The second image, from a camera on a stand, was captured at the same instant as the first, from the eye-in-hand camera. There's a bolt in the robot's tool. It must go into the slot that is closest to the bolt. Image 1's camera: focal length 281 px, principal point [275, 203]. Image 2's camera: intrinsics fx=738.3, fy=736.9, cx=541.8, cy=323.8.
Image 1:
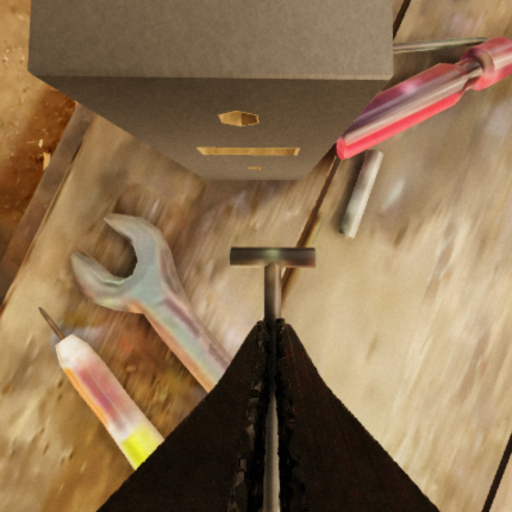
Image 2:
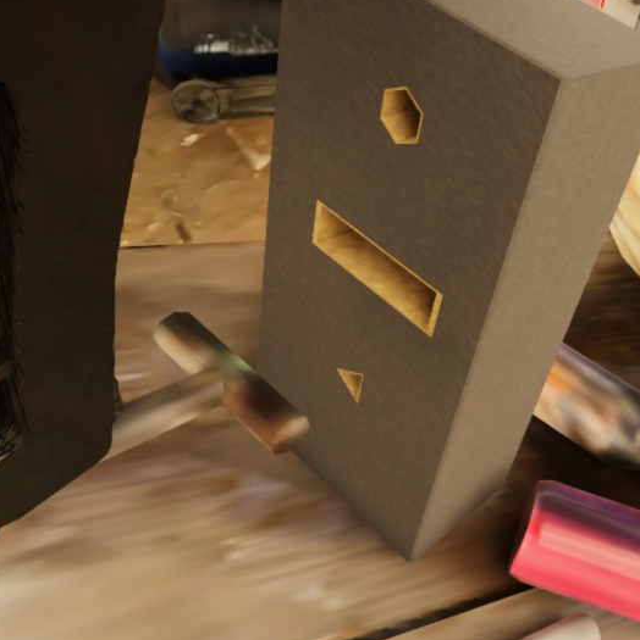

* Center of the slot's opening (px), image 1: [249, 151]
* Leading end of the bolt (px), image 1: [272, 247]
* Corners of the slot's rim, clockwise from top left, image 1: [200, 147], [295, 148], [293, 155], [206, 154]
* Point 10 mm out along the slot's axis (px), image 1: [249, 181]
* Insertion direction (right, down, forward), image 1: [0.00, -1.00, 0.05]
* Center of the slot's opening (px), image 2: [373, 267]
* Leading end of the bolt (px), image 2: [249, 371]
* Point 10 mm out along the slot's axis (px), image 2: [330, 284]
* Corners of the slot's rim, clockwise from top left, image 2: [321, 204], [436, 292], [426, 331], [316, 244]
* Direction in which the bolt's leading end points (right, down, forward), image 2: [0.58, -0.34, 0.74]
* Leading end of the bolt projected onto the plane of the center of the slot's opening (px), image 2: [401, 299]
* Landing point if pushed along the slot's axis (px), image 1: [273, 153]
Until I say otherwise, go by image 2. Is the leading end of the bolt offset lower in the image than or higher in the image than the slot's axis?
Lower
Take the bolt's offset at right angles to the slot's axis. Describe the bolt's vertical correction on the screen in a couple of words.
Move it up
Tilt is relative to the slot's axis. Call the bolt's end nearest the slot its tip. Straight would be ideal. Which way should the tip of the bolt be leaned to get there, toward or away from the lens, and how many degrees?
Toward the lens, 2°
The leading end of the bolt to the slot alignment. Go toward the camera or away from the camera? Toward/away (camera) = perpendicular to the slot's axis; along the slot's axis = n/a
Away
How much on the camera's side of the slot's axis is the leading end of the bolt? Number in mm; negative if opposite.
3.6
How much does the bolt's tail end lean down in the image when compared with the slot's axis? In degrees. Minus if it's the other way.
-1
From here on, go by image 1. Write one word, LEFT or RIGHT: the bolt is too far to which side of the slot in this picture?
RIGHT
